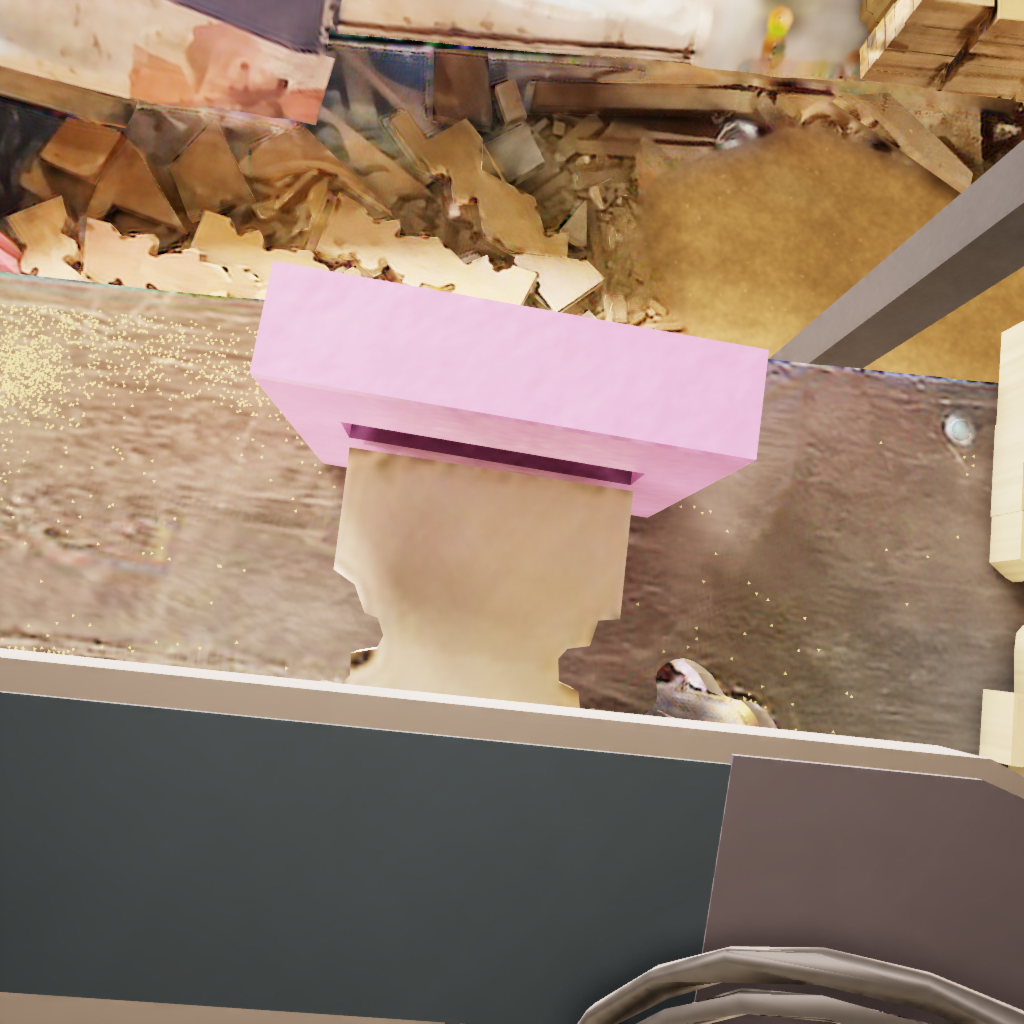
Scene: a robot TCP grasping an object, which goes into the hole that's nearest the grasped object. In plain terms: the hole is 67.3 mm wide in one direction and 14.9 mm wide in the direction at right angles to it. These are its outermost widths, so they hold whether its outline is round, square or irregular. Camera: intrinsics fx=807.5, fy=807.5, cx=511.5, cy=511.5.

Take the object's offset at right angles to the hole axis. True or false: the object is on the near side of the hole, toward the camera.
False

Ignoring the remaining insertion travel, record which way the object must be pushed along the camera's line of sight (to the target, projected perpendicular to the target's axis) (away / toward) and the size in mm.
Toward, 4.1 mm

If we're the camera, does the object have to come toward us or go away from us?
toward us
